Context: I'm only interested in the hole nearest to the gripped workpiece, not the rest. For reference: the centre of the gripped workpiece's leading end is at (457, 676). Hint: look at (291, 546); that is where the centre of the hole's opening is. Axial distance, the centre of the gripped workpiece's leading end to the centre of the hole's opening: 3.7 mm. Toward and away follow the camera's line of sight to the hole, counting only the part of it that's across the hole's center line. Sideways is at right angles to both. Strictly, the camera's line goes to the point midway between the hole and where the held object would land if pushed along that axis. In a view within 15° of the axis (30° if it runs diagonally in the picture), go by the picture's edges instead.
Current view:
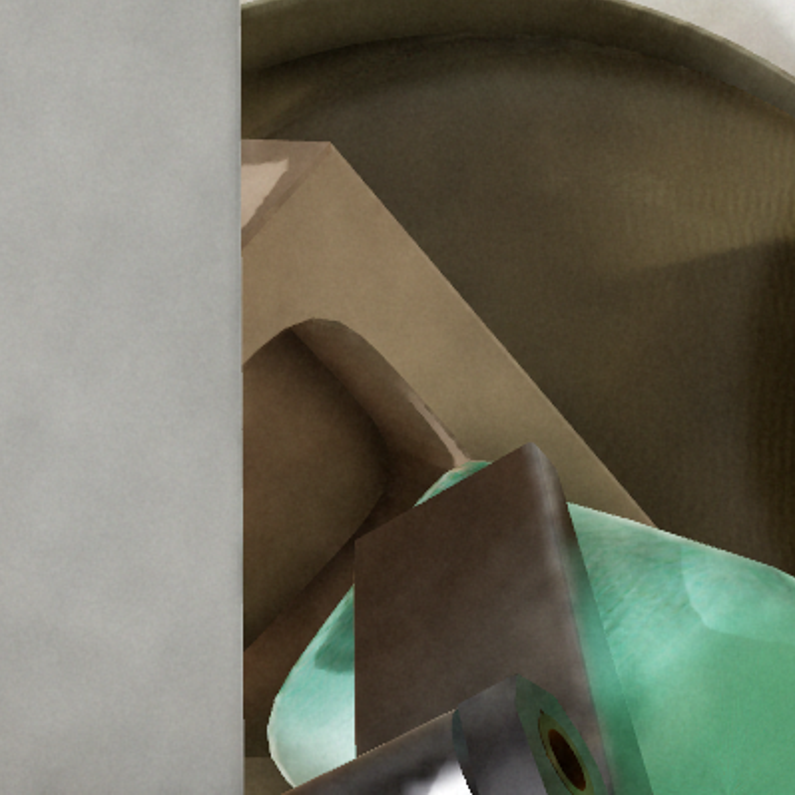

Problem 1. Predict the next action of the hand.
Tilt the gripped workpiece's tail end 5 degrees toward the bottom of the picture, pivoting on its leading end. Shift the gripped workpiece 2.8 mm toward the top of the picture and 27.4 mm nearer to the camera. Then guide it straight in.
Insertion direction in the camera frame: [-0.34, -0.13, 0.93]
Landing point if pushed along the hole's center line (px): (440, 665)
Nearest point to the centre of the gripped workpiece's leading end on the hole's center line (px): (306, 555)
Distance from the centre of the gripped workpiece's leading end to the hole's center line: 27.5 mm
